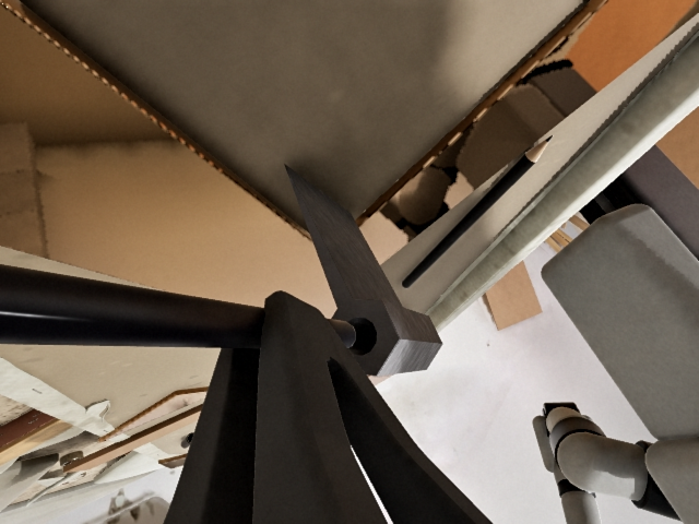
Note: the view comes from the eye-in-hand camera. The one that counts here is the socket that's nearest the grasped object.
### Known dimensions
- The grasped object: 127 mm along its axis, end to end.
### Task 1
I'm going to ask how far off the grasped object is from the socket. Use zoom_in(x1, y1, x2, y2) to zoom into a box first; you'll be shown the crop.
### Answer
zoom_in(310, 280, 420, 390)
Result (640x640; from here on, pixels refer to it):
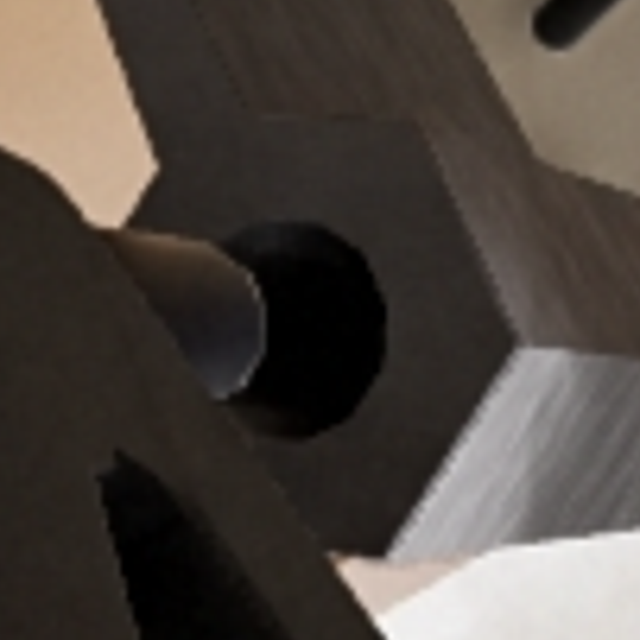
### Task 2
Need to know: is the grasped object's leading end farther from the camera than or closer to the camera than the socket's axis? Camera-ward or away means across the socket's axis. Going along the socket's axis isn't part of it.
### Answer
Closer
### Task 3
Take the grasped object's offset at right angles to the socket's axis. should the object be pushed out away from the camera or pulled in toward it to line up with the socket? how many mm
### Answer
pushed out away from the camera, 3 mm
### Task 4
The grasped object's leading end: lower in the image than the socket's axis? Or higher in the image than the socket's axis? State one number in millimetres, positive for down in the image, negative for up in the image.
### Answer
0
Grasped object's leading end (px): [204, 327]
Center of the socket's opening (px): [282, 328]
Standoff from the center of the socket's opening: 16 mm
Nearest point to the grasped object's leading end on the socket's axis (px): [147, 315]
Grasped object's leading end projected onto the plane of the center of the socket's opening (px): [334, 339]
